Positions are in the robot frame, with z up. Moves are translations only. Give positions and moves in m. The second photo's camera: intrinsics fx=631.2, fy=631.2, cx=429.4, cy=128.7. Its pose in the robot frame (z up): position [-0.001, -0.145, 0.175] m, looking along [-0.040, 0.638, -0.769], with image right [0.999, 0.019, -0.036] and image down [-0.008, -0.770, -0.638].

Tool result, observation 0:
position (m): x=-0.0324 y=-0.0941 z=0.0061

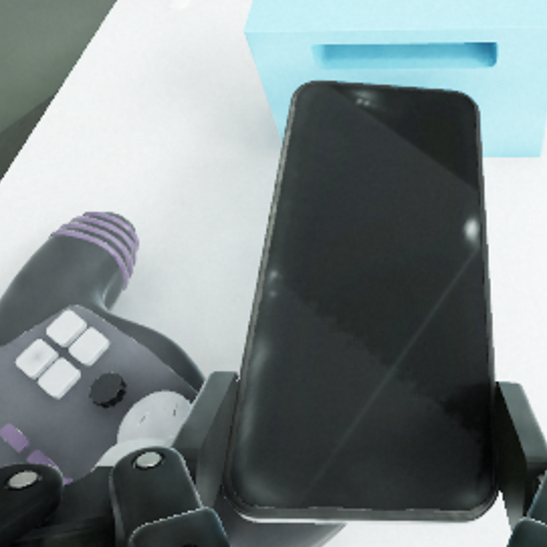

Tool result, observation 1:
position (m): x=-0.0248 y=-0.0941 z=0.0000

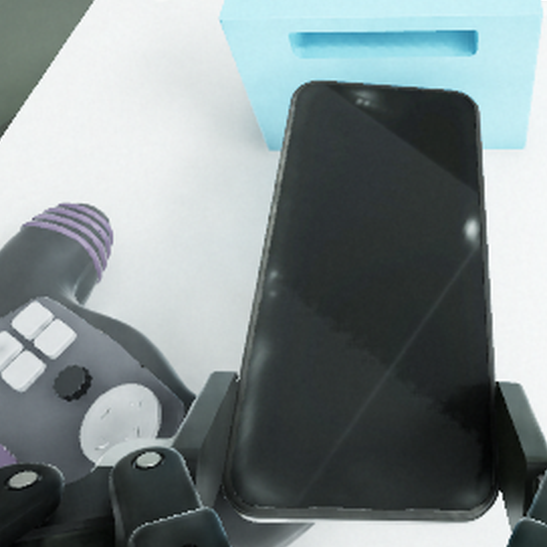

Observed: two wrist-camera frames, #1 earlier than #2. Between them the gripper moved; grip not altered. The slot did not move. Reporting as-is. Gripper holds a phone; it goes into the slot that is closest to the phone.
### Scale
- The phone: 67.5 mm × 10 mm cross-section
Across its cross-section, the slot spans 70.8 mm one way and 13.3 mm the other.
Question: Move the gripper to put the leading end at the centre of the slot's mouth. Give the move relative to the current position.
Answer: x=-0.0017 y=0.0170 z=0.0078

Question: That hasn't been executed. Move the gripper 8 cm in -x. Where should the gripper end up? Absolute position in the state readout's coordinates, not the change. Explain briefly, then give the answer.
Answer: Now at x=-0.0248 y=-0.0941 z=0.0000
Move by x=-0.0800 y=0.0000 z=0.0000
x: -0.0248 - 0.0800 = -0.1048
y: -0.0941 + 0.0000 = -0.0941
z: 0.0000 + 0.0000 = 0.0000
So: x=-0.1048 y=-0.0941 z=0.0000
